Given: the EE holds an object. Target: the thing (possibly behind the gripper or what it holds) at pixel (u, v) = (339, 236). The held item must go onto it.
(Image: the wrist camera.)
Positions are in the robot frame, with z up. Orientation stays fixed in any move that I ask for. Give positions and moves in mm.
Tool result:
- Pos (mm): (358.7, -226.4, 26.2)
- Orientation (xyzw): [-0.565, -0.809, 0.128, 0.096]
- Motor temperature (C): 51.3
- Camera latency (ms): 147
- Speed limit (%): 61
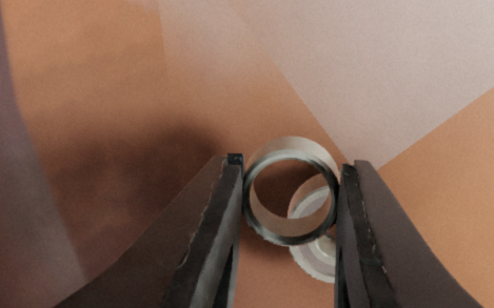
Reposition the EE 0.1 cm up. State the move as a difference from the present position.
(0.0, 0.0, 1.0)

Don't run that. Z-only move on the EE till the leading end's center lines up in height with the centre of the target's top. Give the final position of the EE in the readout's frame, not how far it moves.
(358.7, -226.4, 16.9)
